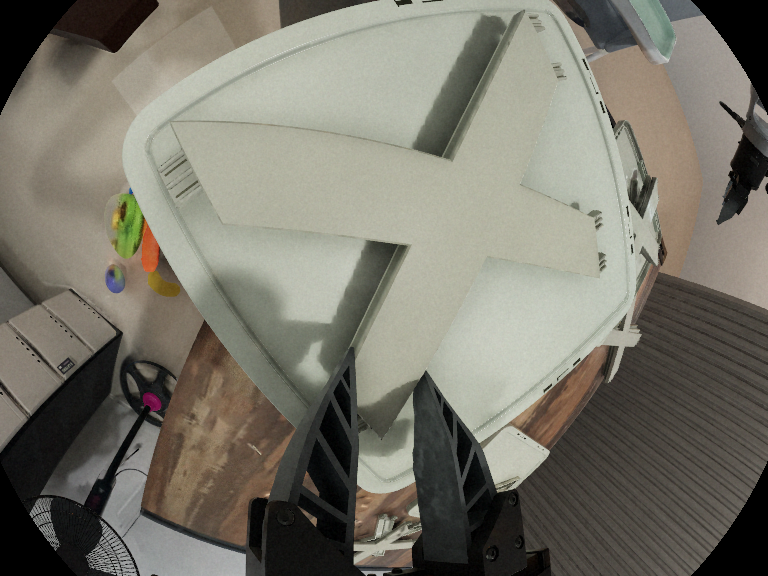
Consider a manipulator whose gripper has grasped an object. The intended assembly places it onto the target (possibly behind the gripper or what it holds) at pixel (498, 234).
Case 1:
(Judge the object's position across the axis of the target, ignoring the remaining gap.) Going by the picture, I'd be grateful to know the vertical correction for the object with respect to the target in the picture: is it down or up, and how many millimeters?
Down, 8.4 mm
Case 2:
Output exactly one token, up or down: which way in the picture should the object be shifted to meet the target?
down
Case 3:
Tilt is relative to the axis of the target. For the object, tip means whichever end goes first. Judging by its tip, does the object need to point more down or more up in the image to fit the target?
down
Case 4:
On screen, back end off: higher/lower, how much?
Lower, 3°
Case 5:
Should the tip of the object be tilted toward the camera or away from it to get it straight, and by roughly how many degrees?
Away from the camera, 2°
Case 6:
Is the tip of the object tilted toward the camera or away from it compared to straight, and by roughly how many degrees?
Toward the camera, 2°
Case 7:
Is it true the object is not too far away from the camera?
Yes
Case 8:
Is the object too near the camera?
Yes
